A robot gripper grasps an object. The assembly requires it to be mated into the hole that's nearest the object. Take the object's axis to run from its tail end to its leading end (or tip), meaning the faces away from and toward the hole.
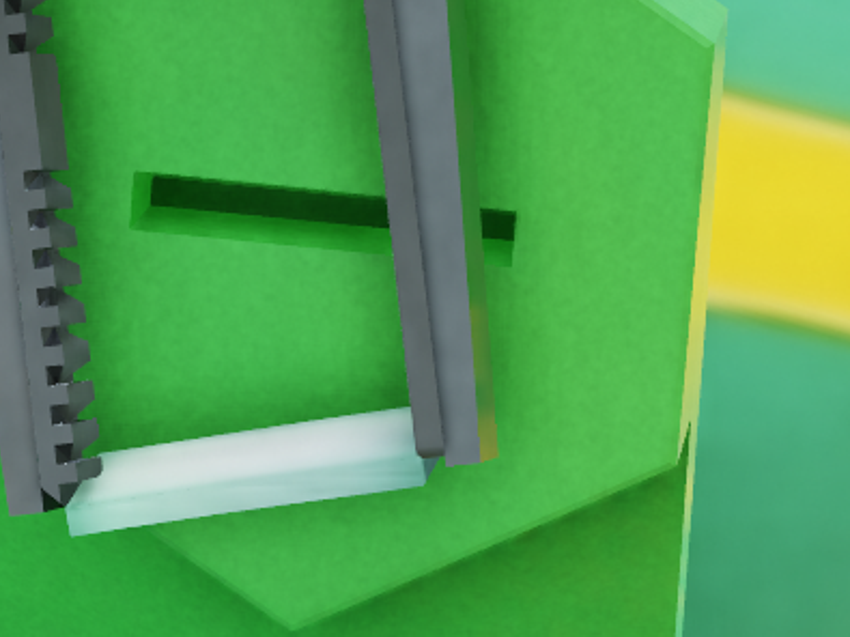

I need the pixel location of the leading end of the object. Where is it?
[278, 439]

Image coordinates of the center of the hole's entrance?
[322, 219]

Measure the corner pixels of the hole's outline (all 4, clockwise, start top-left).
[133, 170], [516, 209], [511, 269], [129, 229]

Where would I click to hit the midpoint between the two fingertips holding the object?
[254, 477]

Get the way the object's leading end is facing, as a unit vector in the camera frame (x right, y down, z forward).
[0.08, -0.22, 0.97]

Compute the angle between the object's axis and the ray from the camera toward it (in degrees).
18°

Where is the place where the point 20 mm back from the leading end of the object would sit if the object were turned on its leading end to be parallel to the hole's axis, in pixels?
[247, 489]

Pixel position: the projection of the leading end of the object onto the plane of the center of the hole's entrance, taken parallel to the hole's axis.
[295, 410]

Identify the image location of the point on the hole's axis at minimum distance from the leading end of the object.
[305, 243]

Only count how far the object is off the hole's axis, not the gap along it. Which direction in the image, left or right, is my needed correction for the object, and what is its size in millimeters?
Right, 3.1 mm

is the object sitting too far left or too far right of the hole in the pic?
too far left

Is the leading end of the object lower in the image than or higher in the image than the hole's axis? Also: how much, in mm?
lower, 21.1 mm

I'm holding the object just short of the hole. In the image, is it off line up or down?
down

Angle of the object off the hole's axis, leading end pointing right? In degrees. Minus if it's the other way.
-1

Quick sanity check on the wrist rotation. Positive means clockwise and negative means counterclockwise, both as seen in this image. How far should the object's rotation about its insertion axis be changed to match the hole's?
14°

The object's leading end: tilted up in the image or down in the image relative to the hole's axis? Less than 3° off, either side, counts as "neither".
neither

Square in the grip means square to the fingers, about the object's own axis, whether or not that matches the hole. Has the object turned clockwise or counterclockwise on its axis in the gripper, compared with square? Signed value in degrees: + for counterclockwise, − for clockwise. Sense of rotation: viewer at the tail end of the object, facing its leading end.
2
